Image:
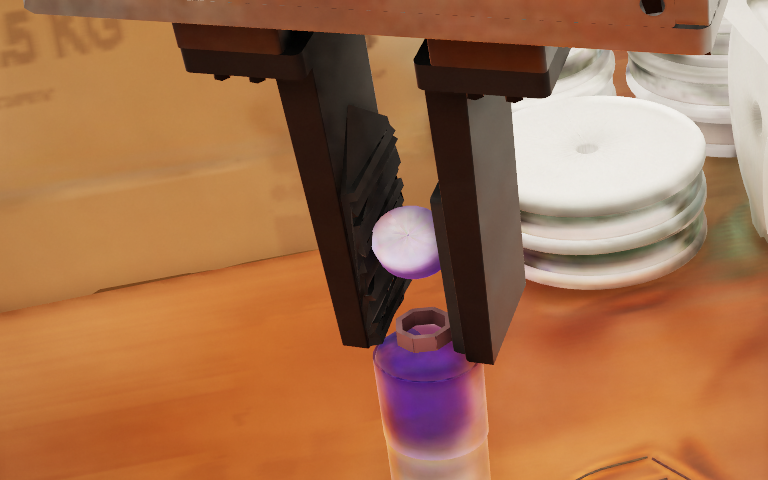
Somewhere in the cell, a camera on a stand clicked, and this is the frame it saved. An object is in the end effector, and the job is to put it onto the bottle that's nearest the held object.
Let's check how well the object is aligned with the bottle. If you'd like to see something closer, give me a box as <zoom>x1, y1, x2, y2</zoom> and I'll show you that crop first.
<zoom>330, 200, 510, 380</zoom>
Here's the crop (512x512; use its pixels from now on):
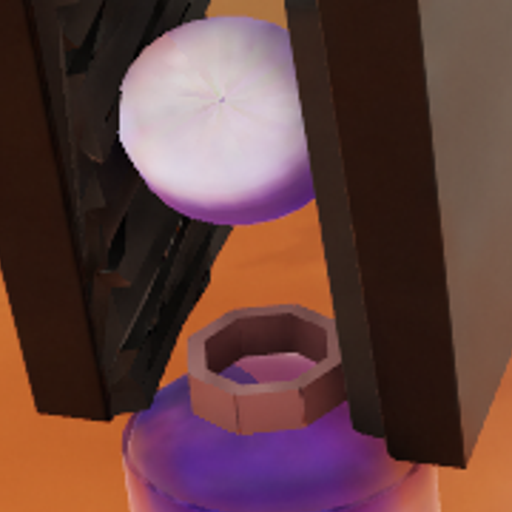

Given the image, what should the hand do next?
Swing the object's top 11 degrees to the right and 31 degrees away from the viewer, pivoting on its leading end. Shift the object 3 mm toward the viewer. Then guide it straight on.

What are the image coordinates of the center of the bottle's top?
x=266, y=348

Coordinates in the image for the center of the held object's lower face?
x=244, y=140

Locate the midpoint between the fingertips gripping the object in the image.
x=297, y=316

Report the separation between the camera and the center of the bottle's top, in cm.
39.5 cm

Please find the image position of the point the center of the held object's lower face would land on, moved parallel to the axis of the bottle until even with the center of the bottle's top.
x=265, y=325
